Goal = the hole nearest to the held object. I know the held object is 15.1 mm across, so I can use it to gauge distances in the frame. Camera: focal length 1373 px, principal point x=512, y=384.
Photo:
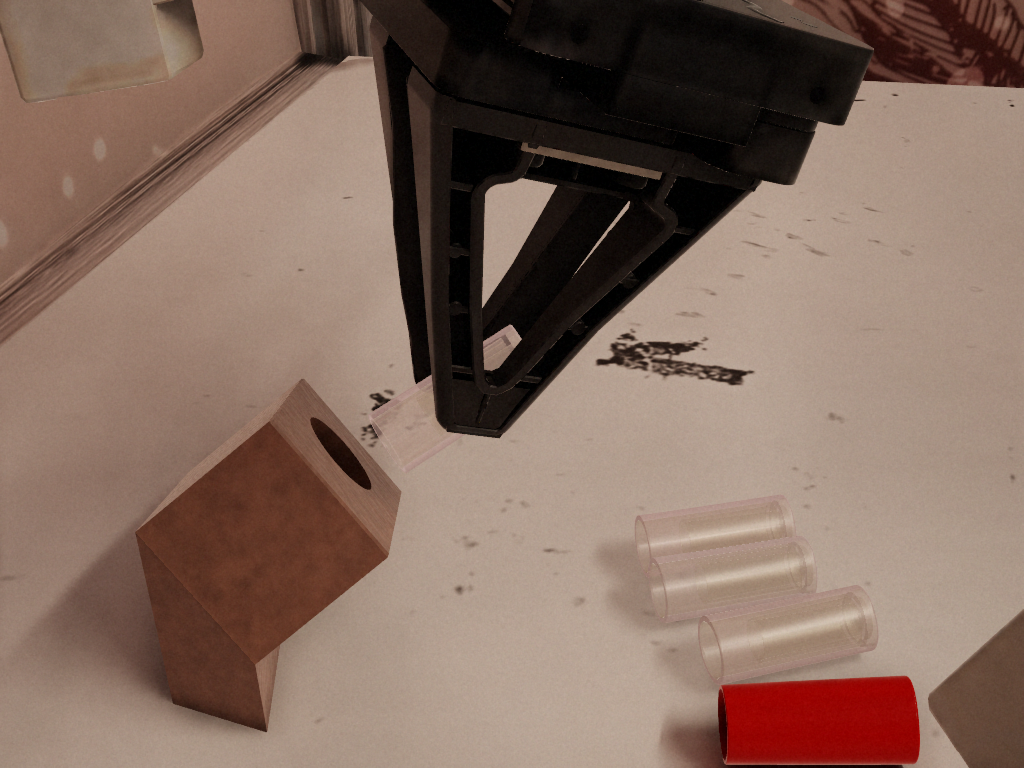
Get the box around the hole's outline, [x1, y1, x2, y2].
[310, 417, 371, 489]
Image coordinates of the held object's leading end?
x=386, y=444
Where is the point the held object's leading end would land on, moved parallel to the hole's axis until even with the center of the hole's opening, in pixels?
x=346, y=477
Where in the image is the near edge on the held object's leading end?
x=384, y=446
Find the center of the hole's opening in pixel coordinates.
x=341, y=453
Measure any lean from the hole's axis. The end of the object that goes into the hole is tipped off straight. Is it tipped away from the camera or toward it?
toward
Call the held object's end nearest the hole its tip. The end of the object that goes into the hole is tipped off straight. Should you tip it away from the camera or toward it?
away
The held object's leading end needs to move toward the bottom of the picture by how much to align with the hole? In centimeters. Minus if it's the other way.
-0.48
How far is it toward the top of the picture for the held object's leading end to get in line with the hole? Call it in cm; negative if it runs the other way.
0.48
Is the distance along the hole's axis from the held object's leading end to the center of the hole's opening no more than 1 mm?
no
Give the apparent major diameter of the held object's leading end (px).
70 px
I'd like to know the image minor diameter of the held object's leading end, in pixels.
7 px
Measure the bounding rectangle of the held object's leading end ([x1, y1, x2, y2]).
[367, 414, 406, 473]
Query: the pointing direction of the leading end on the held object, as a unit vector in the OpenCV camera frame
[-0.84, 0.54, -0.01]
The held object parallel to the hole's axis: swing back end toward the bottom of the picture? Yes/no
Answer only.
no
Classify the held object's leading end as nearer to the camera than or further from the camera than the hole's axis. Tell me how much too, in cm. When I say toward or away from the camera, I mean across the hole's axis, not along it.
nearer, 1.14 cm
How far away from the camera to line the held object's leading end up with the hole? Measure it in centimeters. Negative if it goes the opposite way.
1.14
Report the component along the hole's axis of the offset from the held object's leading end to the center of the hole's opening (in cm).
1.14 cm
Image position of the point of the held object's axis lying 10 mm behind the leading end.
x=425, y=418
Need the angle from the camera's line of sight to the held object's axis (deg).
85 deg
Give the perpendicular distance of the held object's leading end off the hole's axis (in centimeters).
1.24 cm
